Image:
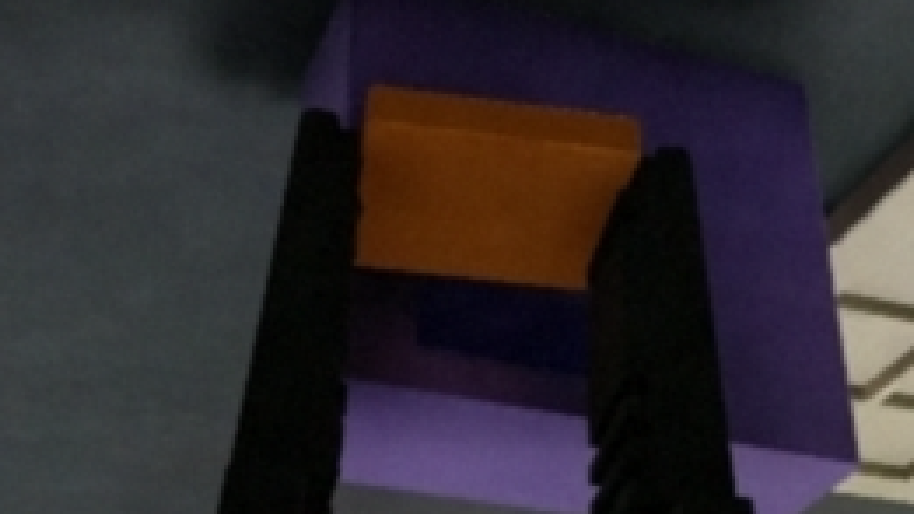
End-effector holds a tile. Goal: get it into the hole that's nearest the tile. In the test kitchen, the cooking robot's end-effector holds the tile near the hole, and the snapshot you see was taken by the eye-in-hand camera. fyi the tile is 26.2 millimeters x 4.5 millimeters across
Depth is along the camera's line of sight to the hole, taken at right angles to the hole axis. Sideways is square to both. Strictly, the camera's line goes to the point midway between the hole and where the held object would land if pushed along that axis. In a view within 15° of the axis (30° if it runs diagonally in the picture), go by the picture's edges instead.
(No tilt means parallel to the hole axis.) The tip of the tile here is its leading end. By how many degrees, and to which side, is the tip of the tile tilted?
10.1° to the right
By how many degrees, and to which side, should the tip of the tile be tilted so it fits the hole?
10.1° to the left
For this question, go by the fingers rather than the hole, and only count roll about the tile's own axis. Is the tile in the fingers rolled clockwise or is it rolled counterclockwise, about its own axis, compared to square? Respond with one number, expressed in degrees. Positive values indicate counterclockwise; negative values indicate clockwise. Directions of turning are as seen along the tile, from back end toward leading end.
-0.9
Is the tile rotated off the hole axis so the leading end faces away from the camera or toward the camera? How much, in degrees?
7.2 degrees away
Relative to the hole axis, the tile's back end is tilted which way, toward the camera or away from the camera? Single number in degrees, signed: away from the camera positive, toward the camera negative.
-7.2
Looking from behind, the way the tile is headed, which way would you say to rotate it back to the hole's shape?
Counterclockwise.
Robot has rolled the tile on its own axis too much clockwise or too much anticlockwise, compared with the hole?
clockwise
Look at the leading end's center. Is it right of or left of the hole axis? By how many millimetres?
12 mm left
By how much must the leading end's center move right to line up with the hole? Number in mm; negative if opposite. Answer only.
12
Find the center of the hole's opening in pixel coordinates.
(546,333)
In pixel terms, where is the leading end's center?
(468,261)
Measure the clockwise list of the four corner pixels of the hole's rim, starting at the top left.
(418,273), (664,321), (669,391), (416,346)
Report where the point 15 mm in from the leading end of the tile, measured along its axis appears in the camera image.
(489,184)
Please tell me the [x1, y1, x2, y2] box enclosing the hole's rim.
[416, 273, 669, 391]
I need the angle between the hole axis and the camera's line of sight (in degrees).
36.5
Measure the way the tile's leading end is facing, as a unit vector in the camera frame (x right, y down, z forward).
[-0.20, 0.56, 0.80]
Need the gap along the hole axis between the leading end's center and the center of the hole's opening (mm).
9
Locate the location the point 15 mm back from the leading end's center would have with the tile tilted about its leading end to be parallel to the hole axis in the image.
(520,188)
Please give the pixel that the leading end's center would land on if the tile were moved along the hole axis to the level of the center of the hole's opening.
(442,298)
